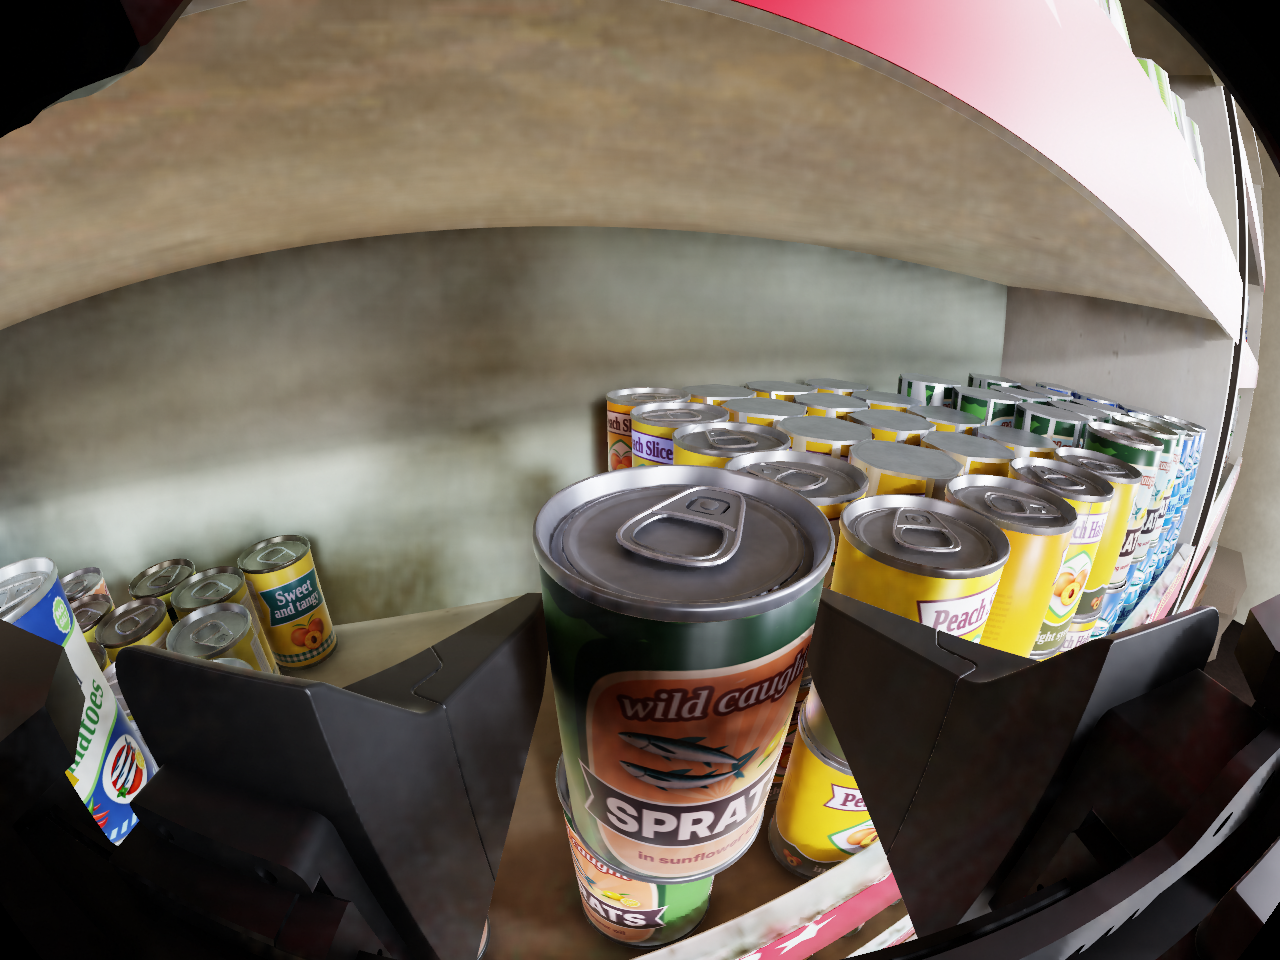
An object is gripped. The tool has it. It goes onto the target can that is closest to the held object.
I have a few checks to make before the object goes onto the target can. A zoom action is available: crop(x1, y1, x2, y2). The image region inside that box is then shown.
crop(330, 190, 1100, 960)
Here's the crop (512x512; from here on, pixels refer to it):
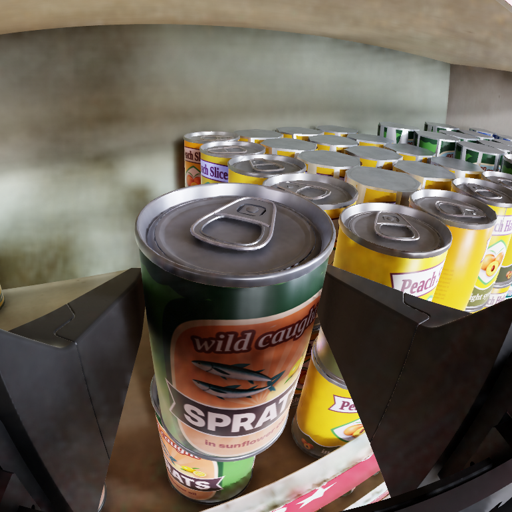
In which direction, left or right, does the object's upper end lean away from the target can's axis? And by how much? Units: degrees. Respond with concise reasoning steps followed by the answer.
Lower end at [224, 406]
50 mm back along its center line: [229, 324]
If it were straight, that would be at [227, 319]
The difference has a component of 2.0 px right
At about 3.07 px/mm, that's 2.0 / 3.07 = 0.7 mm
Its upper end leans asin(0.7 / 50) = 1° that way, so its lower end points left
Final answer: right, 1 degree
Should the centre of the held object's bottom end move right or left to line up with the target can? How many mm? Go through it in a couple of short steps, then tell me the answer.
Lower end at [224, 406], target can at [209, 386]
Gap along the axis ≈ 1.8 mm
Pushed straight on, it lands at [223, 409]
Its miss has a component of 14.7 px right
Scale that way ≈ 2.32 px/mm
Offset = 14.7 / 2.32 = 6.3 mm
Final answer: left, 6.3 mm
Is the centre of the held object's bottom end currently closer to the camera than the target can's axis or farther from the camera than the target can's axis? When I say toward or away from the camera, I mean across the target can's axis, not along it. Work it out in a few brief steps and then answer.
Lower end at [224, 406], target can at [209, 386]
Gap along the axis ≈ 1.8 mm
Pushed straight on, it lands at [223, 409]
Its miss has a component of 22.9 px closer to the camera
Scale that way ≈ 1.75 px/mm
Offset = 22.9 / 1.75 = 13.1 mm
Final answer: closer
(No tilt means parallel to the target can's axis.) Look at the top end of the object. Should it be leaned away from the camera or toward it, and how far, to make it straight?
Away from the camera, 3 degrees
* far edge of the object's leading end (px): [224, 360]
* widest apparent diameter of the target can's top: 119 px
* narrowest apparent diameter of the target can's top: 89 px
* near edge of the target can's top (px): [207, 435]
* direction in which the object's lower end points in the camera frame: [0.00, 0.92, 0.38]
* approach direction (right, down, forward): [0.01, 0.94, 0.34]
